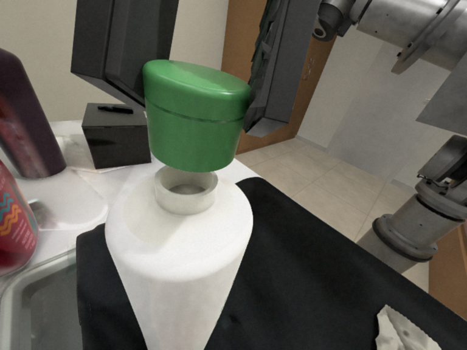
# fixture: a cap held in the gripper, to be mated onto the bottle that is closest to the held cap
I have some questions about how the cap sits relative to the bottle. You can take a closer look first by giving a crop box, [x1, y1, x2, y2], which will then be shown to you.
[80, 20, 310, 250]
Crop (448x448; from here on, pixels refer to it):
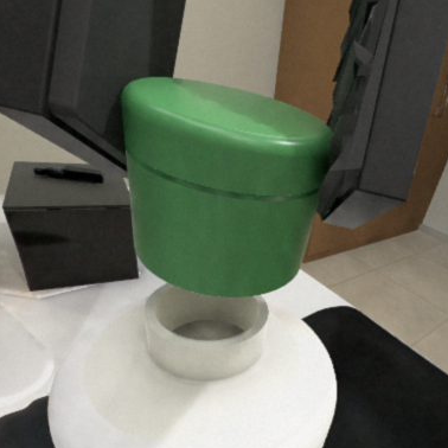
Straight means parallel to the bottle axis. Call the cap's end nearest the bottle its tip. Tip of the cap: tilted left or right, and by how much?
Left by 2°
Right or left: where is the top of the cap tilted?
right
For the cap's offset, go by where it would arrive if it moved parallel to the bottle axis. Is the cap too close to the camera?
No.
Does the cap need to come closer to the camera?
Yes.
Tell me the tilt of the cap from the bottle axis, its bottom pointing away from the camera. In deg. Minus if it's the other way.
4
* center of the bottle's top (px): [209, 306]
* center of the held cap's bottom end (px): [223, 247]
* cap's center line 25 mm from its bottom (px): [237, 108]
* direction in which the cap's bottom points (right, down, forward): [-0.23, 0.75, 0.62]
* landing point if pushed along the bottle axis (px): [220, 304]
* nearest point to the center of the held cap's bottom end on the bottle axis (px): [211, 248]
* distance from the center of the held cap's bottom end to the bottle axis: 2.5 mm
